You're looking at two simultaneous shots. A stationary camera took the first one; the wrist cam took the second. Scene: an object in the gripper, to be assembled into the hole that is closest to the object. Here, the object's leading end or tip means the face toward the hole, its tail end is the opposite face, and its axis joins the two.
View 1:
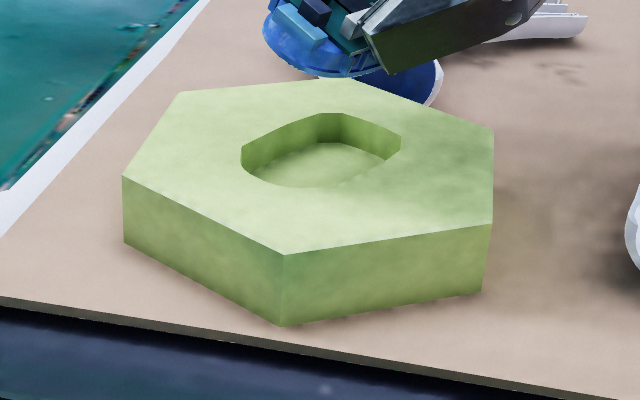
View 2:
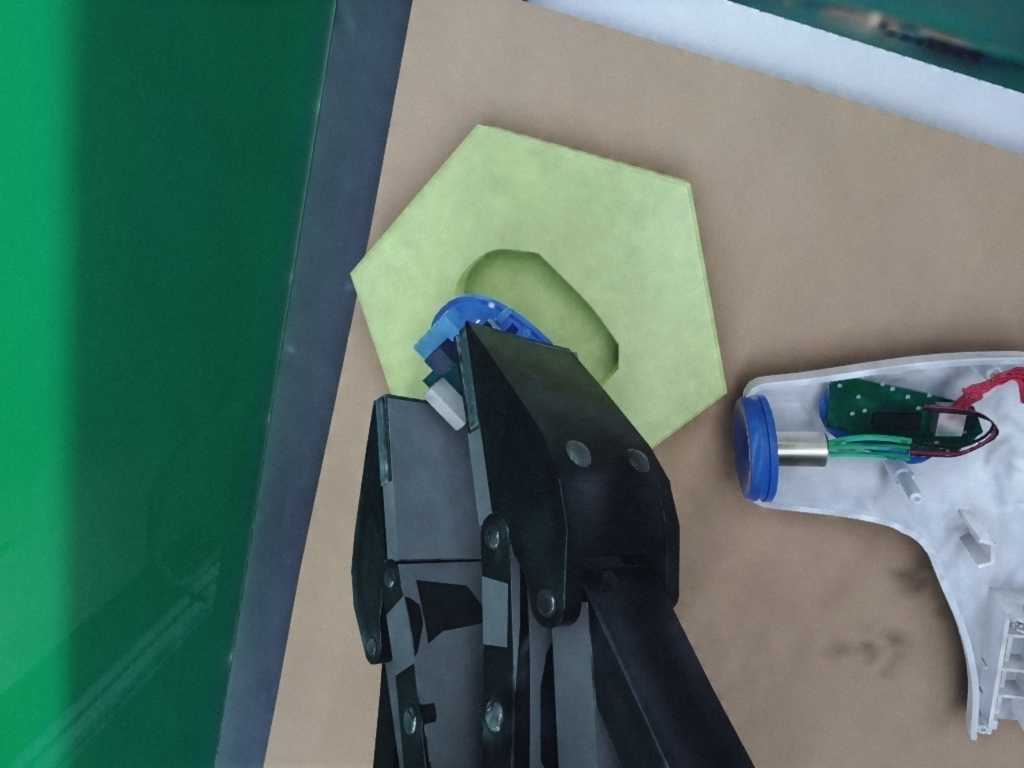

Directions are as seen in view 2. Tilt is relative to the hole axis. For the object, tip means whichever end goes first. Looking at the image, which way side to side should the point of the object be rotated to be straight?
Left
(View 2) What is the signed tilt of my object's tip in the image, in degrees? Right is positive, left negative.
14°
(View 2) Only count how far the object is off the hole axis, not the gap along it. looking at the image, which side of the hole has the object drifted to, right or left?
right
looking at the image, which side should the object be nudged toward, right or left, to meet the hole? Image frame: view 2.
left
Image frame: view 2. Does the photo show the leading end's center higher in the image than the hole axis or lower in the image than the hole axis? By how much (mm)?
Lower, 1.7 mm
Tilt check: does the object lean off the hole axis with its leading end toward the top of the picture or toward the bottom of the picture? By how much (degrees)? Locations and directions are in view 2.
Up, 15°
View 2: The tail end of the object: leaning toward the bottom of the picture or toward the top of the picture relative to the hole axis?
Down
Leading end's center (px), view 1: (332, 41)
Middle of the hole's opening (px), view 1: (320, 149)
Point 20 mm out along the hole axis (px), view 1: (324, 84)
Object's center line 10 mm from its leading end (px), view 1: (345, 11)
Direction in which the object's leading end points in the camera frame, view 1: [-0.34, 0.69, 0.64]
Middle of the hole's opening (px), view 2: (531, 331)
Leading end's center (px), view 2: (517, 373)
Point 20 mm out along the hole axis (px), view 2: (516, 351)
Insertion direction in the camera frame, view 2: [0.22, -0.34, 0.92]
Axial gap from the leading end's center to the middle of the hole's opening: 31.8 mm
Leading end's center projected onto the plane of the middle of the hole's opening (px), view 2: (540, 337)
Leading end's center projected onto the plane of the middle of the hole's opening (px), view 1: (325, 145)
